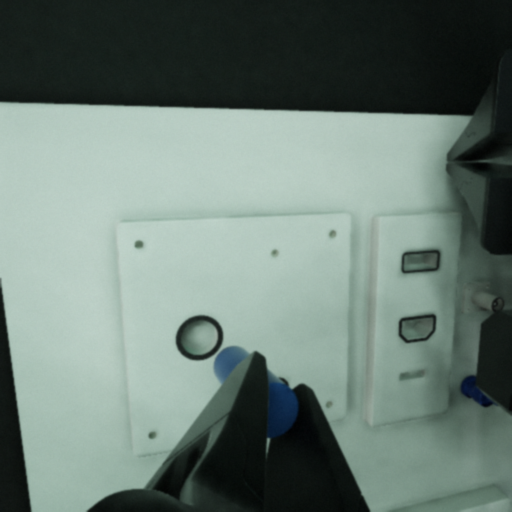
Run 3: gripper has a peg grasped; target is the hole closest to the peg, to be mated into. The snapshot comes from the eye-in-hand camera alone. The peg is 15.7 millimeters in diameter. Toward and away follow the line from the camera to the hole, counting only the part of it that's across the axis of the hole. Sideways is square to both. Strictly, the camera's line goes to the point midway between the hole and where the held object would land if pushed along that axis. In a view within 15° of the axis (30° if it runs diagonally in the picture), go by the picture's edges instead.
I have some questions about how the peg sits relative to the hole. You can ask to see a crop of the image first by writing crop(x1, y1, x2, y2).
crop(100, 320, 290, 510)
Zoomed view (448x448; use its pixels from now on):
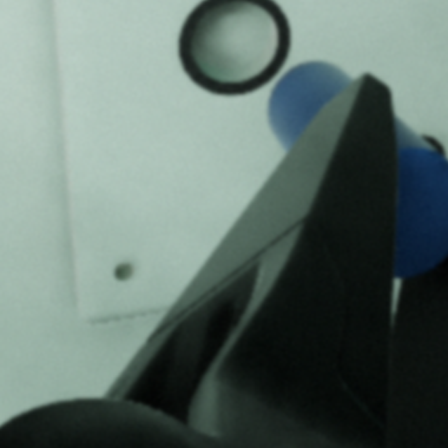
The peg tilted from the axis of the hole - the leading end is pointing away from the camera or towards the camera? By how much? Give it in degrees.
Away, 8°
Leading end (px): (313, 107)
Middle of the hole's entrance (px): (235, 42)
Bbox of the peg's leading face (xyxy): [266, 60, 358, 153]
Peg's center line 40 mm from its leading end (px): (386, 188)
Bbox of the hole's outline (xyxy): [191, 1, 278, 83]
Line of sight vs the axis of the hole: 23°
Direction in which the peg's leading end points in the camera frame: [-0.29, -0.01, 0.96]
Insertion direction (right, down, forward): [-0.27, -0.17, 0.95]
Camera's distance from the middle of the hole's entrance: 19.8 cm
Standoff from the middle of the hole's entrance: 32.4 mm
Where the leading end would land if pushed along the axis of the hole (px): (278, 38)
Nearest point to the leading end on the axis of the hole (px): (262, 113)
